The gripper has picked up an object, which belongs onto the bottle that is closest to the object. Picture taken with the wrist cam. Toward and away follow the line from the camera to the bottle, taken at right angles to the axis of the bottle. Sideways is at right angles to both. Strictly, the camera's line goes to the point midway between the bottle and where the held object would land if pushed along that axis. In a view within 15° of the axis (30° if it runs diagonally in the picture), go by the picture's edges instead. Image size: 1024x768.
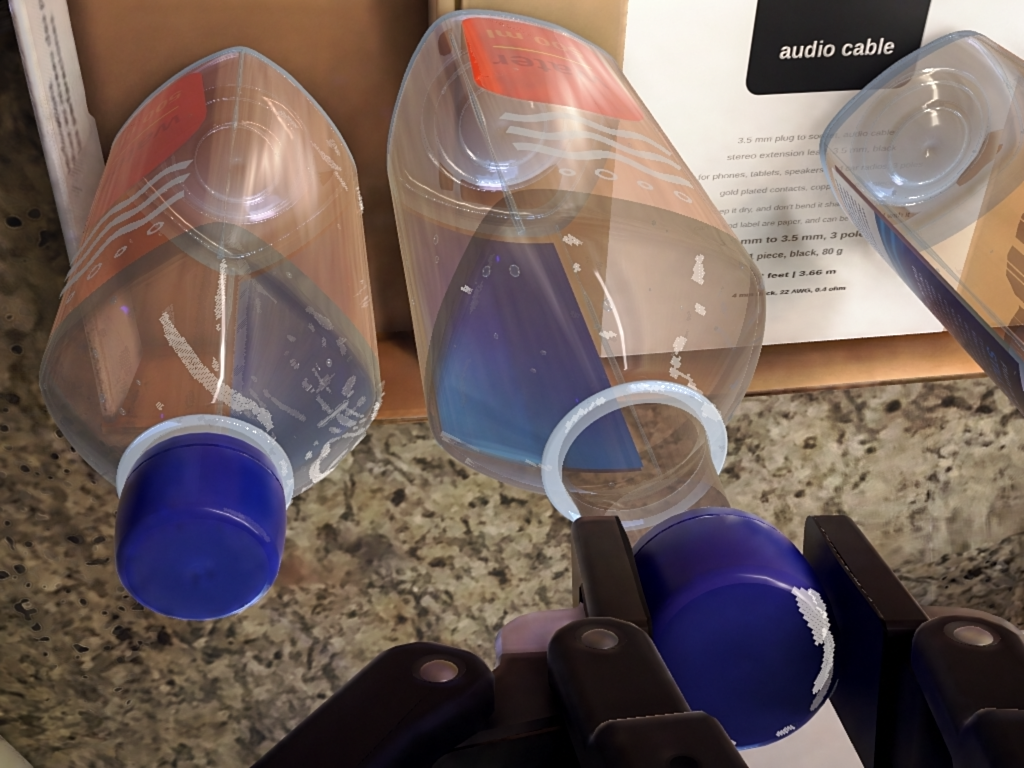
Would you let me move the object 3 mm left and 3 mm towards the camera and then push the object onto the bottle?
No. Tilt the object's rear end 22° away from the camera, pivoting on its leading end. Then make that move, and push it straight on.
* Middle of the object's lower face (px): [708, 593]
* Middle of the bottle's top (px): [663, 533]
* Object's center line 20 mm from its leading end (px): [738, 659]
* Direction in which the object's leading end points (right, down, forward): [-0.03, -0.26, 0.96]
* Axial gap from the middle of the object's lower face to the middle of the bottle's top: 12 mm
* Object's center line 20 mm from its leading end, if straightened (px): [752, 698]
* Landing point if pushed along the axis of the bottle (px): [685, 539]
